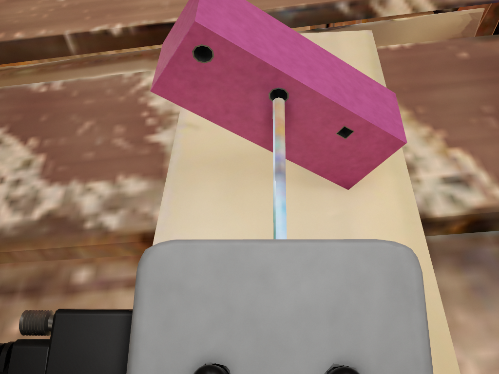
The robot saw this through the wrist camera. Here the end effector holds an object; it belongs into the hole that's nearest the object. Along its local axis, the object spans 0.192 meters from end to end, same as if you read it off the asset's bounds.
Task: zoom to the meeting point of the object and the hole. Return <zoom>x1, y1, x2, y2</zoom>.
<zoom>220, 50, 320, 150</zoom>
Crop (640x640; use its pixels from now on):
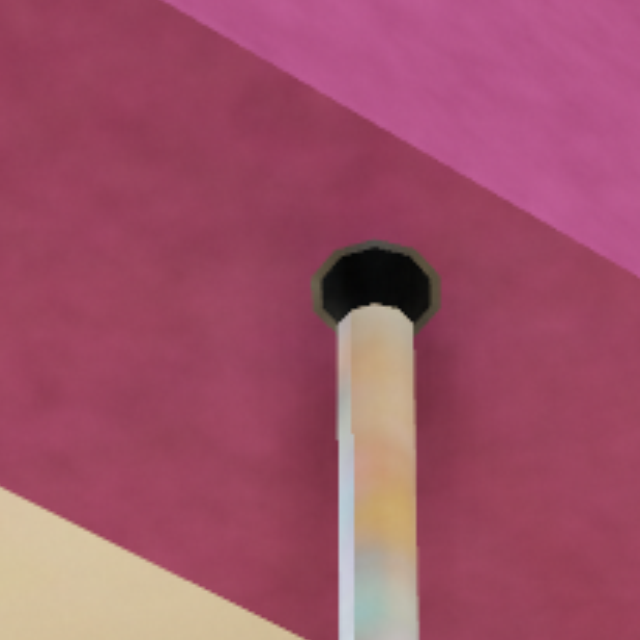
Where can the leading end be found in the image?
[375, 318]
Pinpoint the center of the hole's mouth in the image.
[375, 293]
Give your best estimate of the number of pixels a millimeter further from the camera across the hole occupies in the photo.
9.6
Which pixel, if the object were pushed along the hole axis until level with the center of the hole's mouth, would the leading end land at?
[375, 308]
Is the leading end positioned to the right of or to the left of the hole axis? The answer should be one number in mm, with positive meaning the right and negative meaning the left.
-0.1
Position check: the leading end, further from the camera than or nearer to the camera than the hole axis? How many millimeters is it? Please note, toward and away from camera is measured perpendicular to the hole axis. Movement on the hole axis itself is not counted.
1.6 mm further
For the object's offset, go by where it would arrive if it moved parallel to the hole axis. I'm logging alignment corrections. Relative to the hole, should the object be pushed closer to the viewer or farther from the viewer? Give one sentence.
It should be pushed closer to the viewer.
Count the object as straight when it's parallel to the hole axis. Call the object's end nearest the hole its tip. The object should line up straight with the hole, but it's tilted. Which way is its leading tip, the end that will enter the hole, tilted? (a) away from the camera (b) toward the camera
b
